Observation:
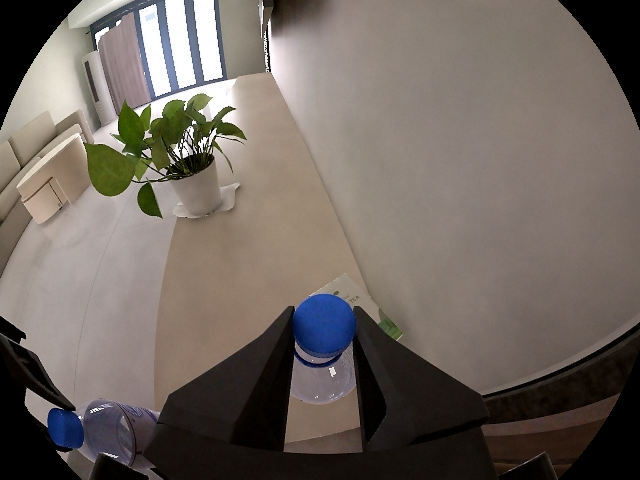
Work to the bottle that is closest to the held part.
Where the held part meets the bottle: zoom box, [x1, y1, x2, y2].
[270, 270, 390, 390]
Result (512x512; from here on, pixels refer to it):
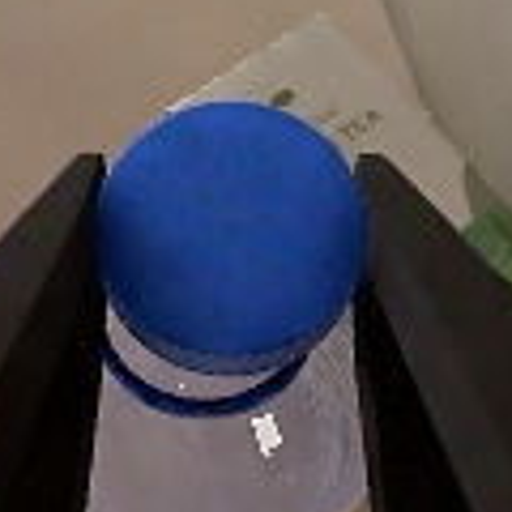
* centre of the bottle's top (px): [203, 276]
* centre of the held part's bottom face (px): [229, 252]
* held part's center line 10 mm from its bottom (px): [230, 228]
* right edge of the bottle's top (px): [313, 276]
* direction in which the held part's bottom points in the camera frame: [0.00, 0.59, 0.80]
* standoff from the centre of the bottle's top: 4 mm
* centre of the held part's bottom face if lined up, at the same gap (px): [203, 266]
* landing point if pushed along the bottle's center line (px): [229, 263]
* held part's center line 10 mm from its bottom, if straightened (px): [230, 221]
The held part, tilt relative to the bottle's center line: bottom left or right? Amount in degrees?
0 degrees
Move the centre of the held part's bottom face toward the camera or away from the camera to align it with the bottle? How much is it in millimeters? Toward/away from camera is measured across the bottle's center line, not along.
toward, 2 mm
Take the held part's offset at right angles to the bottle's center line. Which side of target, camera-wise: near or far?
Far.
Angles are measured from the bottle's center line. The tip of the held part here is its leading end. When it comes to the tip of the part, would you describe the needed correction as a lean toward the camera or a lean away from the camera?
Toward
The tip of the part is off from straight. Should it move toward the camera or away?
toward
